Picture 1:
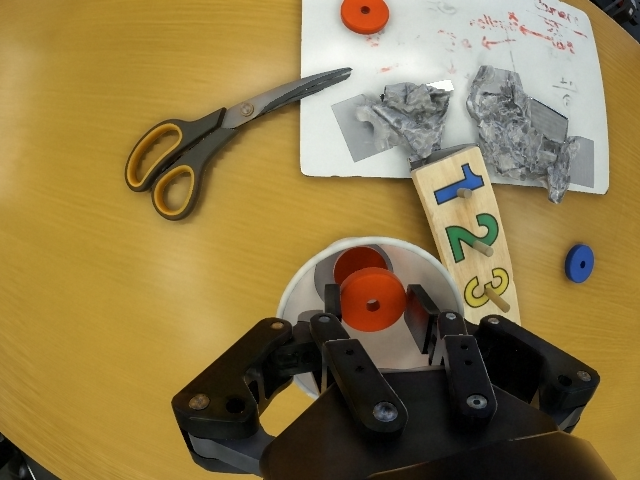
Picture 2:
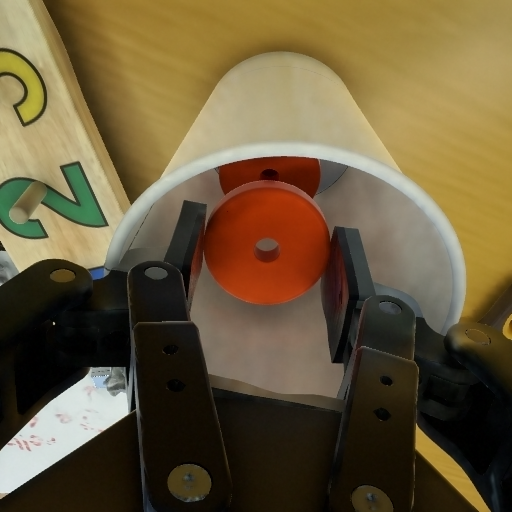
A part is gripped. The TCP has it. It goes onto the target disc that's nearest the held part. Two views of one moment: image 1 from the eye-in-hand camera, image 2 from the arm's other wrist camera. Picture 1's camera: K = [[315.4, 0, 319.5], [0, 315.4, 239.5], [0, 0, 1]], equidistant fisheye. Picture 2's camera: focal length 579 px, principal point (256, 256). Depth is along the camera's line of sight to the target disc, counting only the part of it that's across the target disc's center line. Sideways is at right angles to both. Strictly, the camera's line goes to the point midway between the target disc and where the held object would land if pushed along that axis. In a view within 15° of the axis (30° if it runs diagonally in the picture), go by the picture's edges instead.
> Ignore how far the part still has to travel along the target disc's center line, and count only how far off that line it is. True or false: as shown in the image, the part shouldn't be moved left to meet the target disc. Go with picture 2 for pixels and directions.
True

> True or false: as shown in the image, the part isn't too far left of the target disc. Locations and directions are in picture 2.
False

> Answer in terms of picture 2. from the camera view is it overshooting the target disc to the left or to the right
to the left

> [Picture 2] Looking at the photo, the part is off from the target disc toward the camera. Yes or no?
Yes

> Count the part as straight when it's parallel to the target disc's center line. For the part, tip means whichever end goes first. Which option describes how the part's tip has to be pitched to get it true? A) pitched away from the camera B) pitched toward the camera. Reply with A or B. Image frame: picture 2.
B
